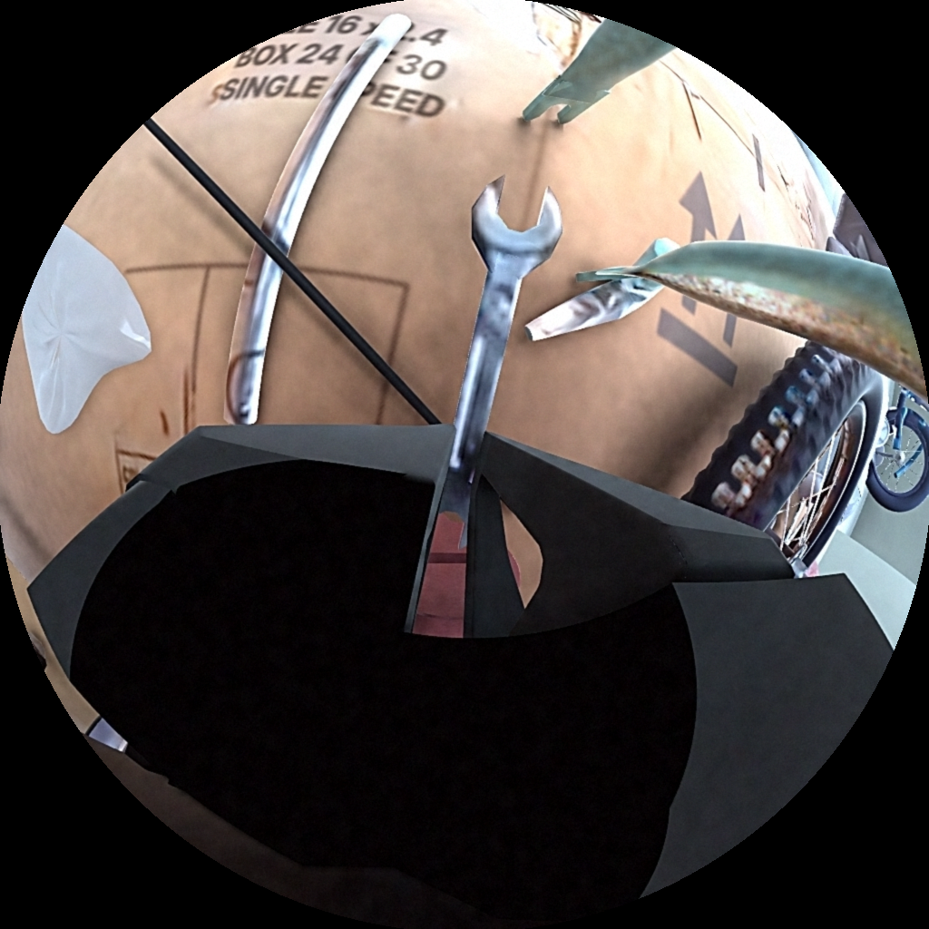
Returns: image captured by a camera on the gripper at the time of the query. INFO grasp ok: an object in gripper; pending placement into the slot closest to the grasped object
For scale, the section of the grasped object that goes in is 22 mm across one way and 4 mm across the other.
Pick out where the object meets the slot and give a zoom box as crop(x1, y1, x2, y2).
crop(320, 290, 620, 590)
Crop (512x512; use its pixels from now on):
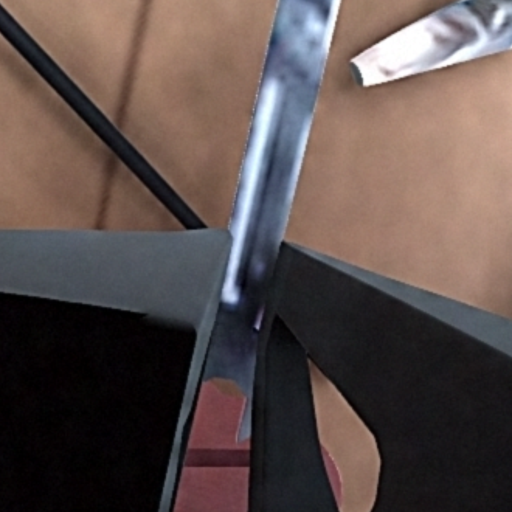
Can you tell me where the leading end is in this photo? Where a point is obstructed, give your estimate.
[209, 436]
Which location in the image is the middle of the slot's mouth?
[207, 457]
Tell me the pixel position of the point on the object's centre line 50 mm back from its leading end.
[266, 188]
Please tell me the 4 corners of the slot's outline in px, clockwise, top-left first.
[147, 447], [257, 449], [266, 466], [151, 466]
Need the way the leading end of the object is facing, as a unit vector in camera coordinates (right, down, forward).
[-0.21, 0.89, 0.41]
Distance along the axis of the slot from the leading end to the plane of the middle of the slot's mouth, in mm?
7.8 mm
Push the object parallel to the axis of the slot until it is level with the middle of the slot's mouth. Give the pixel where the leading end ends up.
[203, 466]
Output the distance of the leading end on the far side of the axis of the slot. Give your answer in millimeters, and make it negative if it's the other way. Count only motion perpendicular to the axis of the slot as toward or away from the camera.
-3.4
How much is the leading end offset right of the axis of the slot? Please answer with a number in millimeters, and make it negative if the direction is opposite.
-0.3
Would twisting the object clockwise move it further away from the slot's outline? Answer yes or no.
Yes
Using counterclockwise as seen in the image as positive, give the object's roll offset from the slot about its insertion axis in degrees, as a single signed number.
-12.8
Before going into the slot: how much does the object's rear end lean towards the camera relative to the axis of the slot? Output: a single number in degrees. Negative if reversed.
5.5
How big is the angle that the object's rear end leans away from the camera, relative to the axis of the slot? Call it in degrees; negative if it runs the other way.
-5.5
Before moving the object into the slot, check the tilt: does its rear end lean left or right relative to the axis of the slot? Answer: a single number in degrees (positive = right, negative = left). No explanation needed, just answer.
1.3
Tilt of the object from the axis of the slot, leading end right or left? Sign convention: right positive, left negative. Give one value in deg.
-1.3
